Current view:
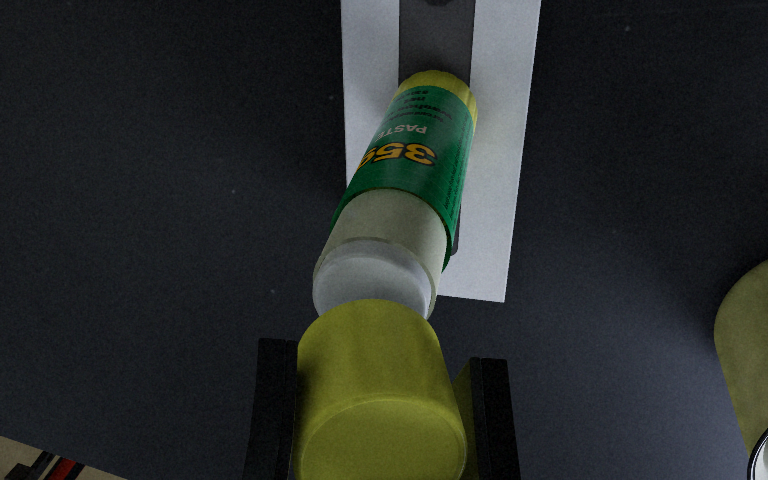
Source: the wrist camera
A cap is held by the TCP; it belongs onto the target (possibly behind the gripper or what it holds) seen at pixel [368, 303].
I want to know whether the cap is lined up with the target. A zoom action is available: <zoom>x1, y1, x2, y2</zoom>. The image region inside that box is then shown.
<zoom>180, 80, 580, 480</zoom>
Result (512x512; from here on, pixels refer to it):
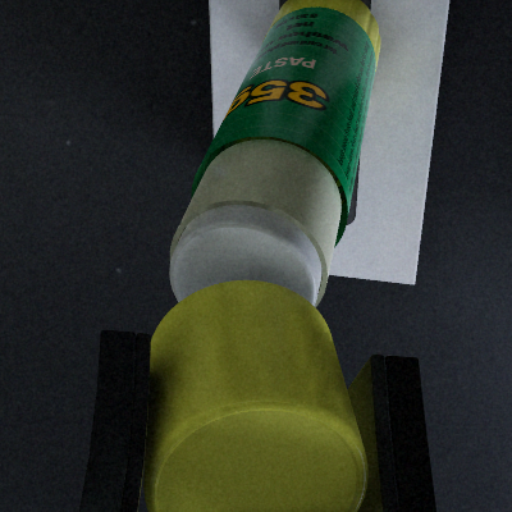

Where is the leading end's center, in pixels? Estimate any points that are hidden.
(241, 359)

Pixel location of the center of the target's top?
(241, 286)

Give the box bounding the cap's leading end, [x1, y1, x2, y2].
[147, 279, 332, 433]

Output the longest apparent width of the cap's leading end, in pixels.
187 px

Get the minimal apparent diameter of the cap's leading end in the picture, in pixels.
152 px

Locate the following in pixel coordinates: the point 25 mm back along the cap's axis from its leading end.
(255, 469)

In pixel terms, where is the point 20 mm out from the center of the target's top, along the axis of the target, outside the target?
(212, 371)

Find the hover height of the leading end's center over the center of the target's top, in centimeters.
0.65 cm

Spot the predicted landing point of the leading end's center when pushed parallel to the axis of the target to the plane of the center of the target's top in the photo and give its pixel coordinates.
(249, 333)

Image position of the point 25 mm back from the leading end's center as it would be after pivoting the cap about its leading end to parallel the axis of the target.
(203, 482)

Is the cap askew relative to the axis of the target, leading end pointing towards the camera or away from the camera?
away

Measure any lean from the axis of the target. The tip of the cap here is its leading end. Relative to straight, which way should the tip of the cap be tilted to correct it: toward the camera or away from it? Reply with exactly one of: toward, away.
toward

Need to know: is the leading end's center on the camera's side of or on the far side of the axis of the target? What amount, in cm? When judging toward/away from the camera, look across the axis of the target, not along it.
far side, 0.92 cm

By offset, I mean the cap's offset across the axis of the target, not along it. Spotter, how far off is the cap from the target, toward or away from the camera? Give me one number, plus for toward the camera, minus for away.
-9.2 mm

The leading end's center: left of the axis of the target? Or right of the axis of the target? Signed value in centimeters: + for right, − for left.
0.37

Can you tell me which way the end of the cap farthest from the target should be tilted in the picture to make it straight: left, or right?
Left
